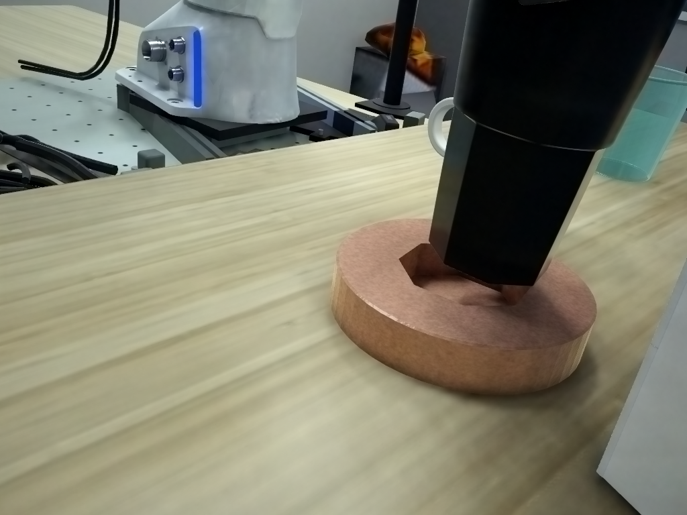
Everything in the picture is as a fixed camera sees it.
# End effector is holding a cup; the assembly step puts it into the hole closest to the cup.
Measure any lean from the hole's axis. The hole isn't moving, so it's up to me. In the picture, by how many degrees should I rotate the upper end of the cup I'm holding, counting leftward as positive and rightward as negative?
3°
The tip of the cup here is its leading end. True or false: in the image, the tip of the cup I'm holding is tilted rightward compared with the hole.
False
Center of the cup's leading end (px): (487, 255)
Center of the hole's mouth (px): (464, 272)
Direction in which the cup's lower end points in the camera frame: [-0.18, 0.86, 0.47]
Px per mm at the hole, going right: 2.2
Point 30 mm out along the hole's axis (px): (479, 212)
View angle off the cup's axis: 65 degrees
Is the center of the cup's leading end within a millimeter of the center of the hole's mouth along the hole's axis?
No
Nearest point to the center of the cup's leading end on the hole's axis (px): (469, 252)
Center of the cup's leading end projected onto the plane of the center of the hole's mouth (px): (481, 275)
